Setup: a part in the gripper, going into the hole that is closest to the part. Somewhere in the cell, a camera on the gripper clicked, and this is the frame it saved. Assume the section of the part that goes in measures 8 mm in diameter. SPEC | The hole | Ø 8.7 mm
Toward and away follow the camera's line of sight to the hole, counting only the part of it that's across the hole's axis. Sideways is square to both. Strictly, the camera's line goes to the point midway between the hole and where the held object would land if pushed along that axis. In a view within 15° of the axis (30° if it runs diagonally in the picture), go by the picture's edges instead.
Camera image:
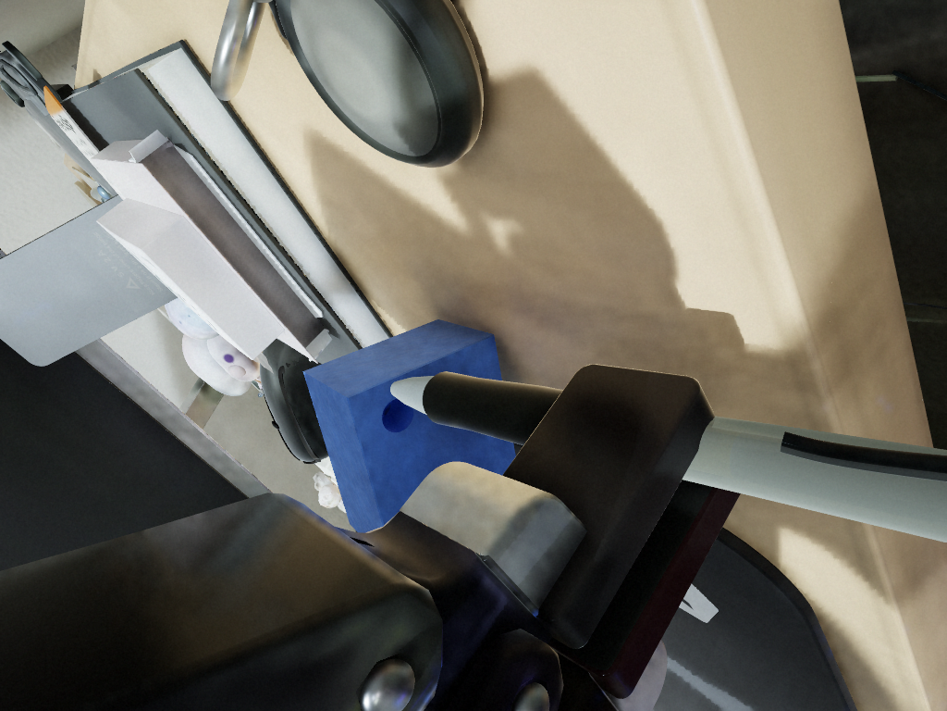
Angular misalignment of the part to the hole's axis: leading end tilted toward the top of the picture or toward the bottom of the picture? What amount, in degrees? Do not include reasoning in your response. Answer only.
Down, 9°
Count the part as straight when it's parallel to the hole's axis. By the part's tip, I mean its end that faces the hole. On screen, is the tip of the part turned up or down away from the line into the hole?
down
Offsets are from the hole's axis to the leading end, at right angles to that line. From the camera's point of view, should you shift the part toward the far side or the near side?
The far side
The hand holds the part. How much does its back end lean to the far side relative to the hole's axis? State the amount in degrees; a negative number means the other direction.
1
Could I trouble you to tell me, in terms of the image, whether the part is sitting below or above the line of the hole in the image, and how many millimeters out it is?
Above, 5.4 mm
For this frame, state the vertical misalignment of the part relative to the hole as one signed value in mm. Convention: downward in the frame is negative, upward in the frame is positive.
+5.4 mm
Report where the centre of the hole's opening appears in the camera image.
(398, 415)
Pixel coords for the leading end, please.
(396, 388)
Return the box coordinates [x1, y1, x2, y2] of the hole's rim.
[382, 398, 413, 432]
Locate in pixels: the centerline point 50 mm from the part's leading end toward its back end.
(558, 420)
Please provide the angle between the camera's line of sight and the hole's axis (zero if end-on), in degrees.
34°
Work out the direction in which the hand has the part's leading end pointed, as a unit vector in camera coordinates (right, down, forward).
[-0.66, -0.07, 0.75]
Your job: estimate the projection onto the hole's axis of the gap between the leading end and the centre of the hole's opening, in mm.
2.5 mm
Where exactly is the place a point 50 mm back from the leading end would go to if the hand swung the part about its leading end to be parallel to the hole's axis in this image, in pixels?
(537, 457)
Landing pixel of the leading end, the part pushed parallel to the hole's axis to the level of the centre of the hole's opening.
(391, 386)
